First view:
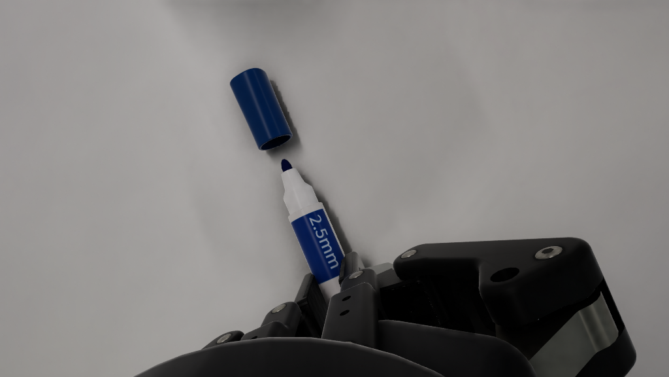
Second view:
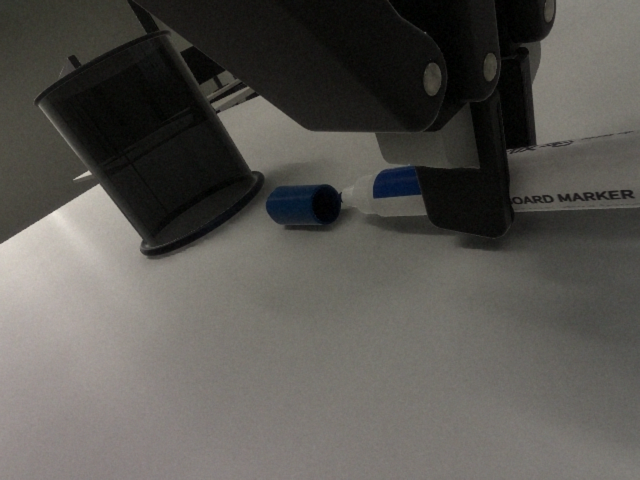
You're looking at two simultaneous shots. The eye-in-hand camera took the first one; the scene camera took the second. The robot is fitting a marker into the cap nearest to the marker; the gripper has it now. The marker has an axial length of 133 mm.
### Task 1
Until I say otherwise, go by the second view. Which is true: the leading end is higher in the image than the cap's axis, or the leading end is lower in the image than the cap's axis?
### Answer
higher

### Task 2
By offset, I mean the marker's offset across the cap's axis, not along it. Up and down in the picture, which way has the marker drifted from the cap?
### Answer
Up

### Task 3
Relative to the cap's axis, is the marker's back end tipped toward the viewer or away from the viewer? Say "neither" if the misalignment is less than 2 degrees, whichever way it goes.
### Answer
neither

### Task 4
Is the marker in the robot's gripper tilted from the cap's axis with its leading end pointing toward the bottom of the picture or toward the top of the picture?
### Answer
down

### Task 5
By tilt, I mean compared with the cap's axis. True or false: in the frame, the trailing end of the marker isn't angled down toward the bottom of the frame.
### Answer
True

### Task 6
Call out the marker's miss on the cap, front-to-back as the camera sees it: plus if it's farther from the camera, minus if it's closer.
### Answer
-1 mm
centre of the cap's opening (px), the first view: (275,142)
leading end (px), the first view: (283,159)
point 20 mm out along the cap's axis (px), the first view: (293,183)
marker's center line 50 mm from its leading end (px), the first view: (329,267)
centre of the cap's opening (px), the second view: (326,204)
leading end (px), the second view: (338,197)
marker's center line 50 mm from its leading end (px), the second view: (448,186)
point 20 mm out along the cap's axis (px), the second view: (361,203)
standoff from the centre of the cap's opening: 9 mm
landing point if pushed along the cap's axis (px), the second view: (323,198)
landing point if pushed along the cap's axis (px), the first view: (275,140)
